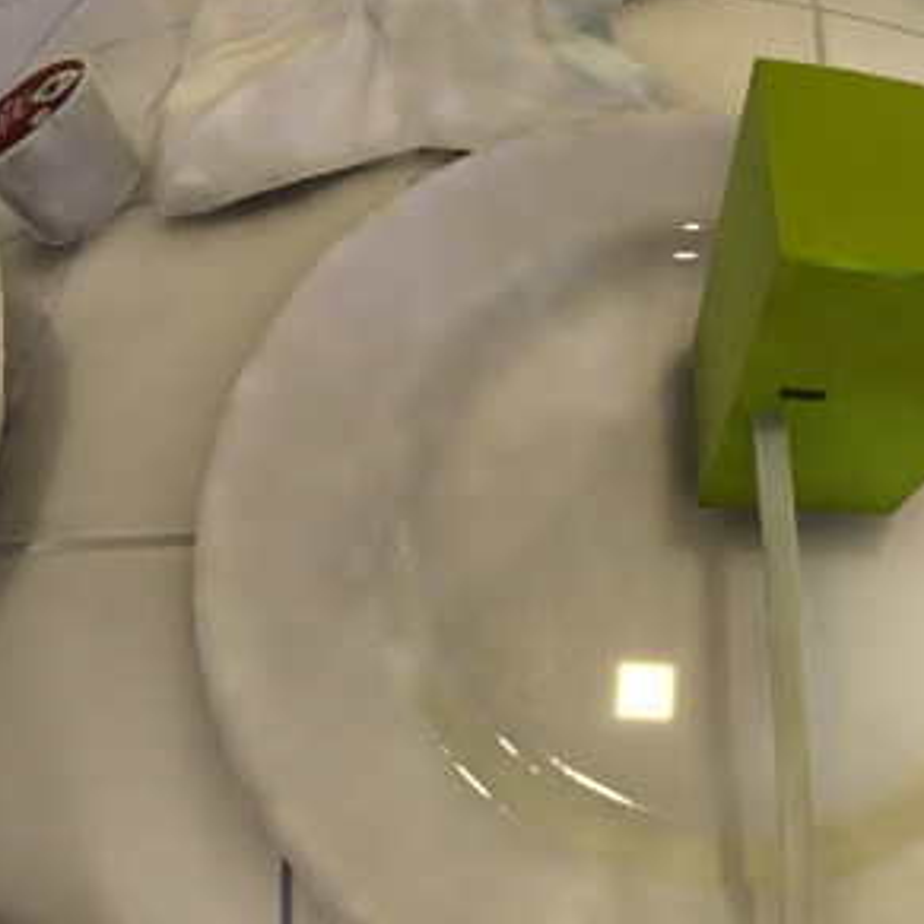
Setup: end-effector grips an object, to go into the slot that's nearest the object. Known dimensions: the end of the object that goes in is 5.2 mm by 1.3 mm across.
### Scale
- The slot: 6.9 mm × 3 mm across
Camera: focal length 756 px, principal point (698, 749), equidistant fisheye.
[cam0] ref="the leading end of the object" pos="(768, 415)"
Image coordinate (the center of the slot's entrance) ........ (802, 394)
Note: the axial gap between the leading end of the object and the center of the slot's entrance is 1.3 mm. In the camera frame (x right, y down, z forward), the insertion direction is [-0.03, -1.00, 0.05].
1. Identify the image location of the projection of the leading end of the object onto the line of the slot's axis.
(803, 402)

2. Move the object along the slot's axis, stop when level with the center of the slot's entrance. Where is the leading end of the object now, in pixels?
(768, 408)

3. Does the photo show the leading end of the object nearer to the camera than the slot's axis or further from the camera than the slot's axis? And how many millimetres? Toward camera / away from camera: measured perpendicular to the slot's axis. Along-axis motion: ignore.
3.4 mm further

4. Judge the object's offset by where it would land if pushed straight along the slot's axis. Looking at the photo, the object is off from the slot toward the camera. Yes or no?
No

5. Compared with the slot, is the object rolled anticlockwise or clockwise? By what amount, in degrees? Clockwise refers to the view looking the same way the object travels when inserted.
Hard to tell from this view: somewhere between 18° clockwise and 24° anticlockwise. A closer look or another angle would help.
